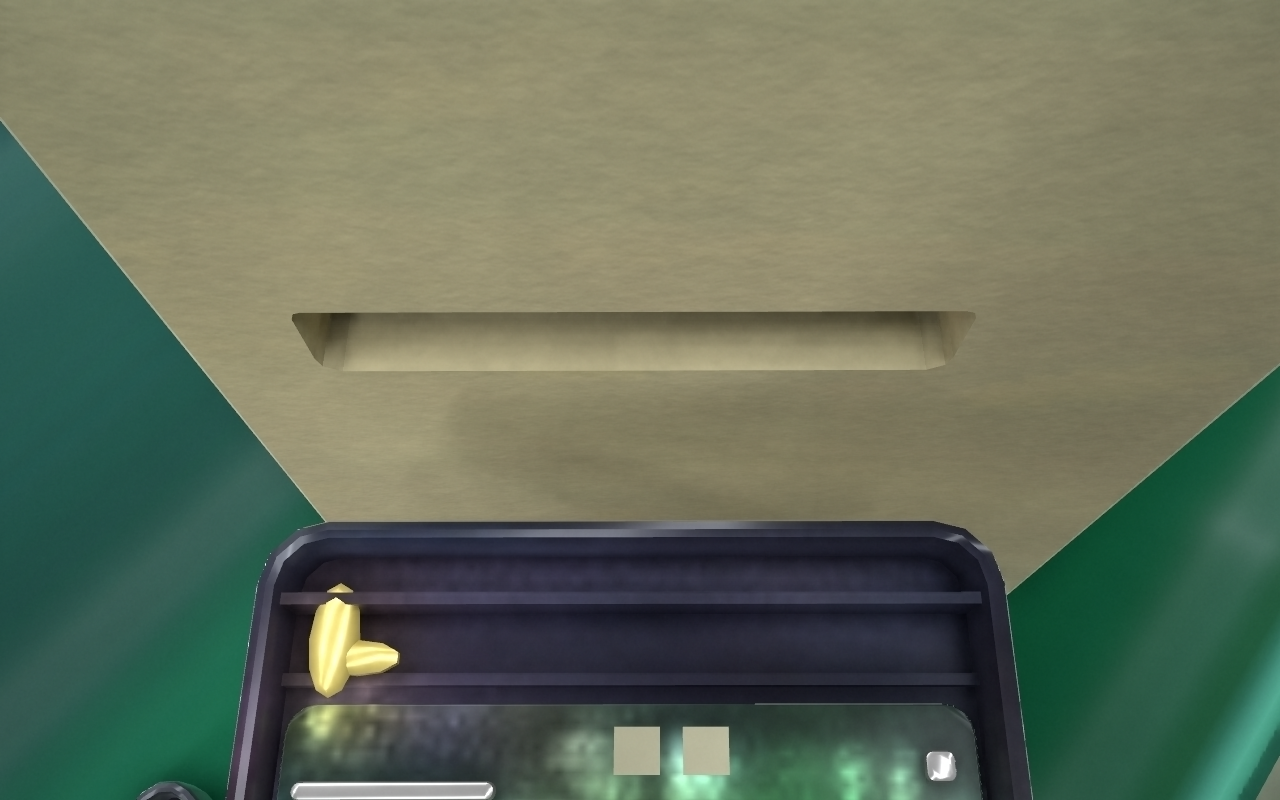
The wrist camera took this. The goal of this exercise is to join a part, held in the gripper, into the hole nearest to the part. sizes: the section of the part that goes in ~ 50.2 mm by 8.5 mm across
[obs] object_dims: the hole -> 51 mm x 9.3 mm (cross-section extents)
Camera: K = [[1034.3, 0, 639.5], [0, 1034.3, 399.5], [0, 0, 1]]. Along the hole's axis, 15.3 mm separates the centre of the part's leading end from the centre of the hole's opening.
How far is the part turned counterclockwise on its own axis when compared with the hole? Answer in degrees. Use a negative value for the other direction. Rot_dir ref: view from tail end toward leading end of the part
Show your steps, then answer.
Across its leading end, its midline runs from (301, 533) to (962, 531)
Matched to the hole, that would run from (300, 532) to (961, 532)
So it's rolled about 1° counterclockwise
=> 1

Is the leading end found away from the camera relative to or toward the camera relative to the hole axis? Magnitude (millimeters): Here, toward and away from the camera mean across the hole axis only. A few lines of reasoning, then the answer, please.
Leading end at (631, 532), hole at (634, 342)
Gap along the axis ≈ 15.3 mm
Pushed straight in, it lands at (631, 346)
Its miss has a component of 3.4 px away from the camera
Scale that way ≈ 6.27 px/mm
Offset = 3.4 / 6.27 = 0.5 mm
=> Away, 0.5 mm

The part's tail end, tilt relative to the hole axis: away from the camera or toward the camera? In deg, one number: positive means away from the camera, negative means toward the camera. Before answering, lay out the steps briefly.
Leading end at (631, 532)
10 mm back along its center line: (630, 675)
If it were straight, that would be at (631, 674)
The difference has a component of 2.0 px away from the camera
At about 2.97 px/mm, that's 2.0 / 2.97 = 0.7 mm
Its tail end leans asin(0.7 / 10) = 4° that way, so its leading end points toward the camera
=> 4

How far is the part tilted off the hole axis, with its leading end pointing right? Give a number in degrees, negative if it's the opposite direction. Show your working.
Leading end at (631, 532)
10 mm back along its center line: (630, 675)
If it were straight, that would be at (631, 674)
The difference has a component of 0.5 px left
At about 14.78 px/mm, that's 0.5 / 14.78 = 0.0 mm
Its tail end leans asin(0.0 / 10) = 0° that way
=> 0
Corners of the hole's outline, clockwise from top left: (287, 312), (980, 311), (946, 369), (322, 371)
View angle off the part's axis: 75°
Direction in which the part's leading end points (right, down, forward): [0.00, -0.93, 0.38]
